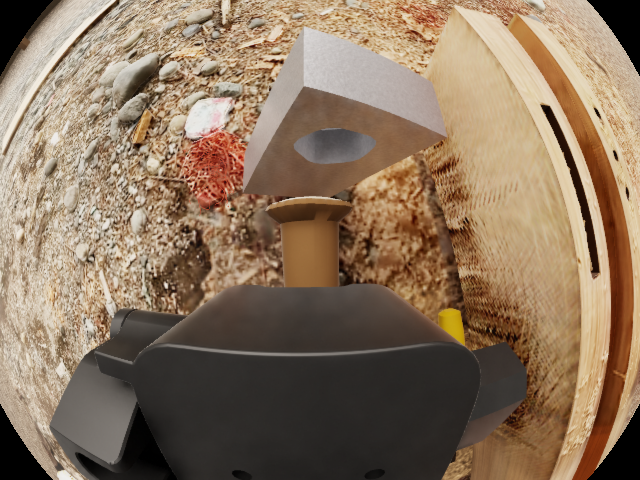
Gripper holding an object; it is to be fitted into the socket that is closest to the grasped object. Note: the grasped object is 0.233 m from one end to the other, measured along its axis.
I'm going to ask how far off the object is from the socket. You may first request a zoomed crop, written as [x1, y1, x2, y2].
[190, 60, 460, 330]
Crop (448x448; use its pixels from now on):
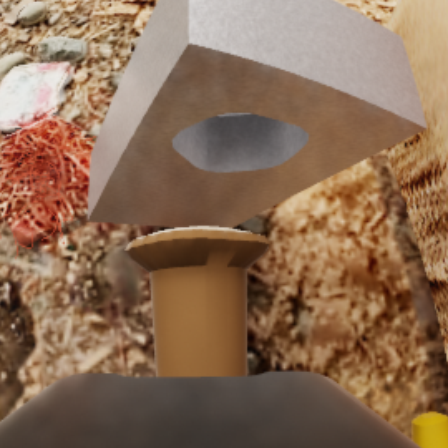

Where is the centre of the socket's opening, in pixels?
(240, 146)

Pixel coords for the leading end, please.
(196, 233)

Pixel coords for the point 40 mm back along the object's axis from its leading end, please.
(200, 339)

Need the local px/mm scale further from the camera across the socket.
1.1

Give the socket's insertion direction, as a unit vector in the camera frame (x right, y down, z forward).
[-0.03, -0.99, 0.10]

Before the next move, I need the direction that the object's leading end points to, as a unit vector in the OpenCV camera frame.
[-0.04, -1.00, 0.04]

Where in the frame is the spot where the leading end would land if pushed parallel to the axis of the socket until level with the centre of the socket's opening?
(195, 147)

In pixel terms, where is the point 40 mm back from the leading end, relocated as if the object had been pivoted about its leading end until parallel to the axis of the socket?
(200, 340)

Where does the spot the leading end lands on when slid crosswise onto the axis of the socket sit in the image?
(245, 232)

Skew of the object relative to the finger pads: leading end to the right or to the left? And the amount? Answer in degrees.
left, 1 deg

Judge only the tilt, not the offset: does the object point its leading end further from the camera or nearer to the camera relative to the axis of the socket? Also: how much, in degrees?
nearer, 3 deg

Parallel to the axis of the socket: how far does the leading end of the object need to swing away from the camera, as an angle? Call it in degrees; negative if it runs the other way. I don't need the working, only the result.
3
